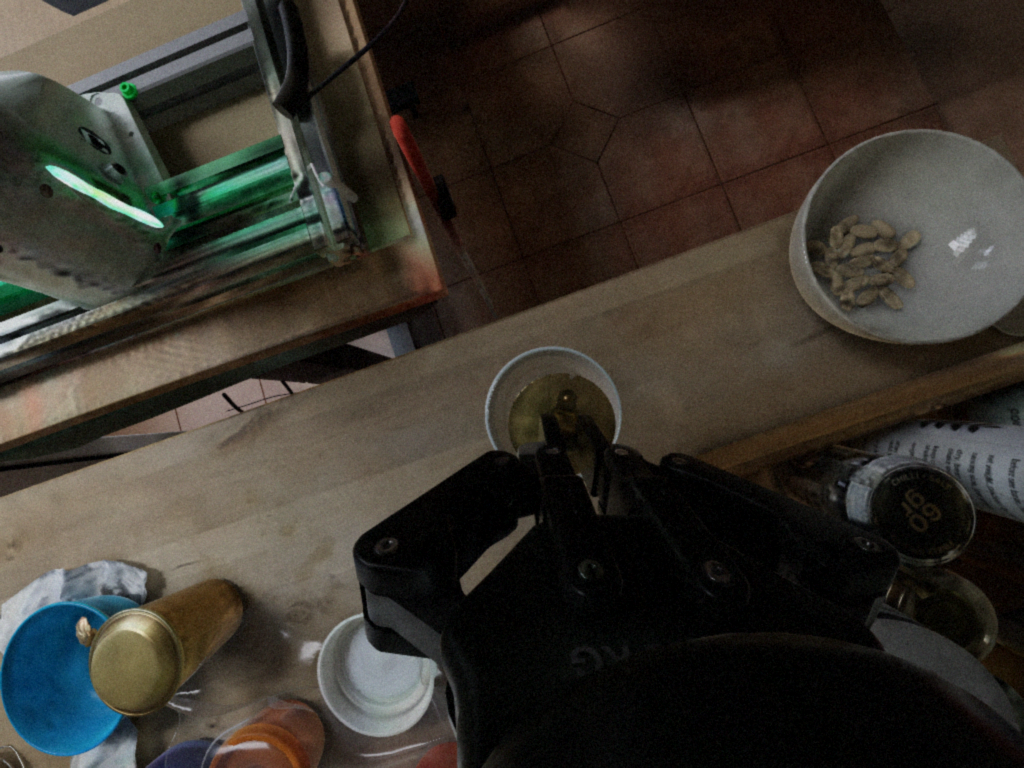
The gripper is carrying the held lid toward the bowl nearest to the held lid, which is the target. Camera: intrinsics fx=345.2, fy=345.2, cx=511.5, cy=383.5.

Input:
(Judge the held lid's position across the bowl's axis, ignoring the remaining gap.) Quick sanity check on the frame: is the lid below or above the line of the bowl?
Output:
Below

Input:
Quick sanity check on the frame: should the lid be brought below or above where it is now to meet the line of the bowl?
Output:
Above

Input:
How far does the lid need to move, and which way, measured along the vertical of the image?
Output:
5 mm toward the top

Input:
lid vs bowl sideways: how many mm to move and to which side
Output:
4 mm, left

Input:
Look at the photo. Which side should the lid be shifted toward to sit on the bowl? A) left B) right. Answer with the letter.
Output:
A

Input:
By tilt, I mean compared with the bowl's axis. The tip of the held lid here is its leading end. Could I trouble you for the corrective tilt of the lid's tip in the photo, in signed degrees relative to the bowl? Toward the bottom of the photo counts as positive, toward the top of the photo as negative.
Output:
+12.1°
